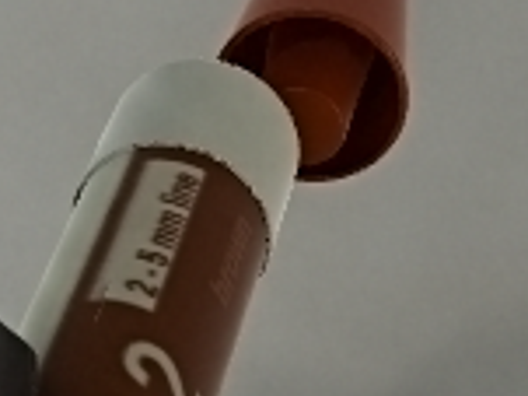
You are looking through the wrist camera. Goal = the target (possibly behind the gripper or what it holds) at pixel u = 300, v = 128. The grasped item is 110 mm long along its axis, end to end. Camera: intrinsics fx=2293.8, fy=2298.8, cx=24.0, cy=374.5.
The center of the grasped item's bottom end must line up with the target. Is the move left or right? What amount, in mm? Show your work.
Leading end at [205, 140], target at [300, 128]
Gap along the axis ≈ 4.1 mm
Pushed straight on, it lands at [212, 117]
Its miss has a component of 87.9 px left
Scale that way ≈ 10.73 px/mm
Offset = 87.9 / 10.73 = 8.2 mm
Answer: Right, 8.2 mm

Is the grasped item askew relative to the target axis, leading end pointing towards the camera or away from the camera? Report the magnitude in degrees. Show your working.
Leading end at [205, 140]
30 mm back along its center line: [140, 315]
If it were straight, that would be at [148, 330]
The difference has a component of 12.3 px towards the camera
At about 9.7 px/mm, that's 12.3 / 9.7 = 1.3 mm
Its rear end leans asin(1.3 / 30) = 2° that way, so its leading end points away from the camera
Answer: Away, 2°

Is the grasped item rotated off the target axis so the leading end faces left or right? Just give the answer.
Right

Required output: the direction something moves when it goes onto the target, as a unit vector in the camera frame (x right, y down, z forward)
[0.22, -0.60, 0.77]

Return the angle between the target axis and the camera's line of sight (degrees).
32°

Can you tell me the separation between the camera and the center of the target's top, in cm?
21.6 cm
